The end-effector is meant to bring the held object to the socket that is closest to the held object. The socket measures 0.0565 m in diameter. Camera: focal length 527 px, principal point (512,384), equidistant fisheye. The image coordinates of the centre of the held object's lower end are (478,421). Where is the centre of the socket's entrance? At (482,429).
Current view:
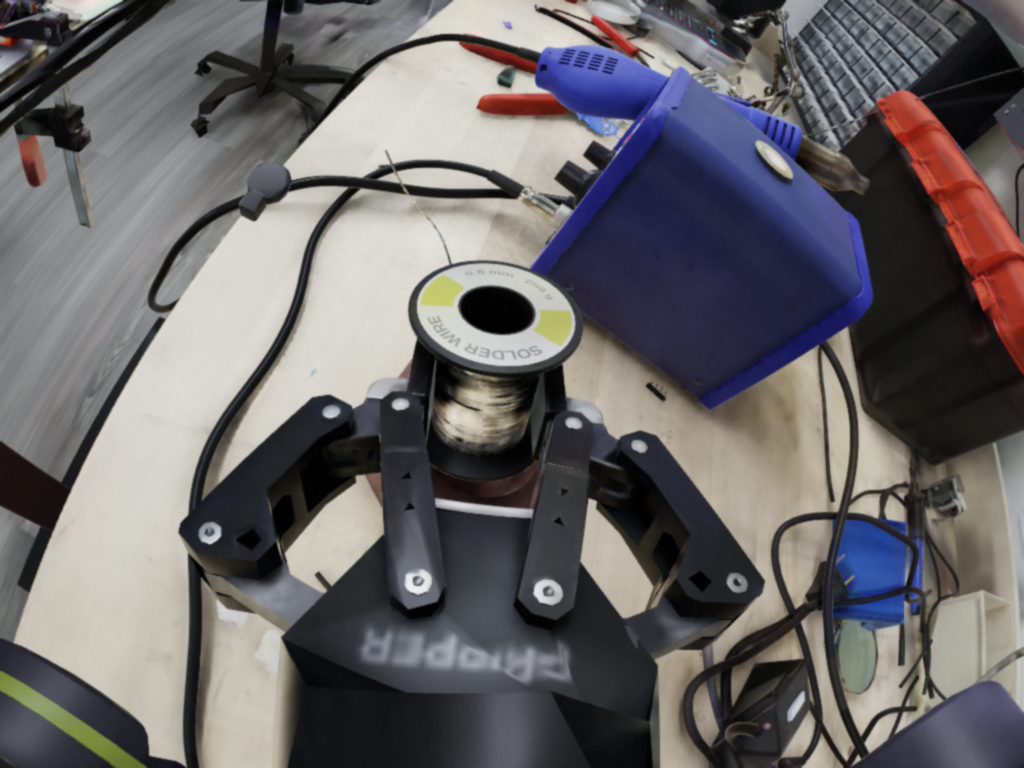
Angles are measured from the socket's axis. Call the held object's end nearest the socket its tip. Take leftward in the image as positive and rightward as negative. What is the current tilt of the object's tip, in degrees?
-14°
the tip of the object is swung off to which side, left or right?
right
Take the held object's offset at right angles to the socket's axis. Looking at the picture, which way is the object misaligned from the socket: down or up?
Down
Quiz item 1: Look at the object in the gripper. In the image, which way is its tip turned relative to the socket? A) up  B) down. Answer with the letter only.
B
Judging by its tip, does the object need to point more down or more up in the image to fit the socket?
up
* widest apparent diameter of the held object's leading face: 142 px
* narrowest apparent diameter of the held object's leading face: 111 px
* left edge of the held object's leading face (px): (405,420)
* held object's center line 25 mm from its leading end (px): (485,375)
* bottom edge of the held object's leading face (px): (478,482)
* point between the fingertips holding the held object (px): (487,357)
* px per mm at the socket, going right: 2.4
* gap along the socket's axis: 11.1 mm
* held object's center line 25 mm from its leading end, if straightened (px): (503,395)
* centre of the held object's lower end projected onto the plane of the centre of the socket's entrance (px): (468,431)
